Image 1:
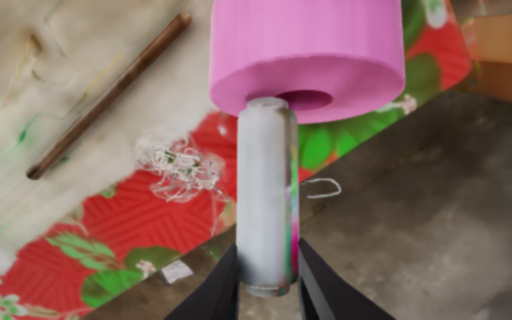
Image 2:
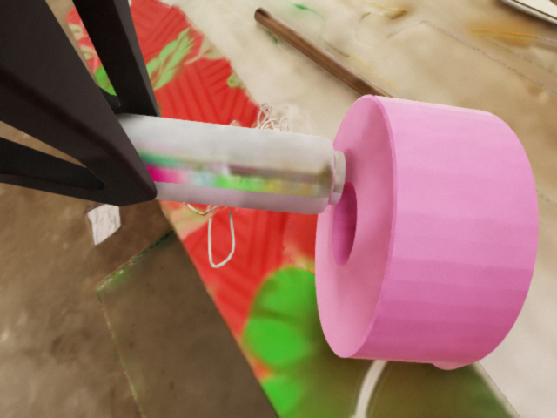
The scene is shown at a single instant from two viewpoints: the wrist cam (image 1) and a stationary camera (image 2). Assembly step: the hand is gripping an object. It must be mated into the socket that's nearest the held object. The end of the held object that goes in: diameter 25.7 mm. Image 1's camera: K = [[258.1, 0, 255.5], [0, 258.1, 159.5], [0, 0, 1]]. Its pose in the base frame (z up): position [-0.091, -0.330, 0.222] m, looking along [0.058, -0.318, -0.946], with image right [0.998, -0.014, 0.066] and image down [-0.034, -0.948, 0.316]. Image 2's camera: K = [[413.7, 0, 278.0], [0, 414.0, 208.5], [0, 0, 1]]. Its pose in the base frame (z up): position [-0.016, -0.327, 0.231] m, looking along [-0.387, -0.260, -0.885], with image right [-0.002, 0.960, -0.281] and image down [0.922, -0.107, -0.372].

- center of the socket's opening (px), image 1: (301,101)
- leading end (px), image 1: (267,104)
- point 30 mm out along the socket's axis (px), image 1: (301,168)
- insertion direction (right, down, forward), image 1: [0.01, -0.99, 0.11]
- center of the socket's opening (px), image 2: (343,224)
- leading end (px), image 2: (337,178)
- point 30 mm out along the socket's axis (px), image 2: (250,214)
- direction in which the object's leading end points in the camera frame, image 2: [0.99, 0.10, 0.11]
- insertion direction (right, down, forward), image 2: [0.99, 0.10, 0.12]
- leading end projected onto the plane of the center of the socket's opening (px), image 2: (344,179)
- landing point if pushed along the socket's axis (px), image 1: (267,99)
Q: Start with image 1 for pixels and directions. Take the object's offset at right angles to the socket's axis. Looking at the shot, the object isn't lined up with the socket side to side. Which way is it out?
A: Left
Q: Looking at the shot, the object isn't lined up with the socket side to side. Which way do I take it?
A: Right
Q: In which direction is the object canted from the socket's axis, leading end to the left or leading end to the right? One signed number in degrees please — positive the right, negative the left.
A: 0
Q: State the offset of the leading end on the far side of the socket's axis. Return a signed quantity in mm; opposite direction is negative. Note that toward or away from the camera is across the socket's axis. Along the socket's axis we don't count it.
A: -4.5
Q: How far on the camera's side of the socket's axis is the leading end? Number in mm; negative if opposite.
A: 4.5
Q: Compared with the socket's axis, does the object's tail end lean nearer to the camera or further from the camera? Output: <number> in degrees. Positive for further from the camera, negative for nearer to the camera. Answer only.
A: 0
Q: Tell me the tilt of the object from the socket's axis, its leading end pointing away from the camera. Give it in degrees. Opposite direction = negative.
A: 0
